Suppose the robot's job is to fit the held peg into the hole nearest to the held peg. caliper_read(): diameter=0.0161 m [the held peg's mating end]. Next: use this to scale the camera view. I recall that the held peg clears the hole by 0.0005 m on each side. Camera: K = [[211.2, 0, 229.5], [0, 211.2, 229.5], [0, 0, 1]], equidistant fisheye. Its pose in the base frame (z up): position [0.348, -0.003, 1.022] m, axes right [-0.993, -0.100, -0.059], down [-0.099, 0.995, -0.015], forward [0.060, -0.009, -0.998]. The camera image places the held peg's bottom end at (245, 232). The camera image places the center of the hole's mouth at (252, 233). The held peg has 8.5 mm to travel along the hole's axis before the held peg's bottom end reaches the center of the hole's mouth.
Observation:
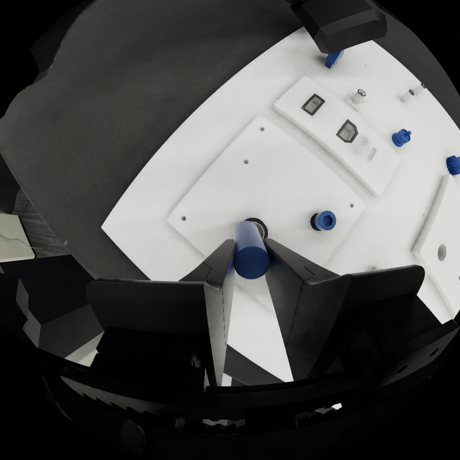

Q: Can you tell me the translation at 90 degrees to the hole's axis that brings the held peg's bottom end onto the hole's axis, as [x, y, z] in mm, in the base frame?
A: [-4.8, 0.4, 0.0]
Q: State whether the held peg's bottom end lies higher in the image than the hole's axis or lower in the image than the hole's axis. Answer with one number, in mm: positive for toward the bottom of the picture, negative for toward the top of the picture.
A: -0.9
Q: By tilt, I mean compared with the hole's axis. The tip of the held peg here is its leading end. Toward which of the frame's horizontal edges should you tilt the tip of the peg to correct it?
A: Toward the bottom edge
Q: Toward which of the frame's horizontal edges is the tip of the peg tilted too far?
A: Toward the top edge
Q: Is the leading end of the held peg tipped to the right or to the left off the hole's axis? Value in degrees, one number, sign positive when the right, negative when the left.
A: -2
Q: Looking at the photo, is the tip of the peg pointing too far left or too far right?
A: It's pointing too far left.
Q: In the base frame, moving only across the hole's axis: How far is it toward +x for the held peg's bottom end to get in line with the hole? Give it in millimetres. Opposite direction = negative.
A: -4.8
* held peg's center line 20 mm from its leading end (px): (247, 241)
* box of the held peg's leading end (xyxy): [233, 220, 257, 243]
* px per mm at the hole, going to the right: 1.4
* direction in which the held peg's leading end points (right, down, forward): [0.02, -0.26, 0.97]
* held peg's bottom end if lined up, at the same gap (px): (253, 233)
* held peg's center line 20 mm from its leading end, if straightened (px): (246, 232)
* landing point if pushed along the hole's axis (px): (245, 232)
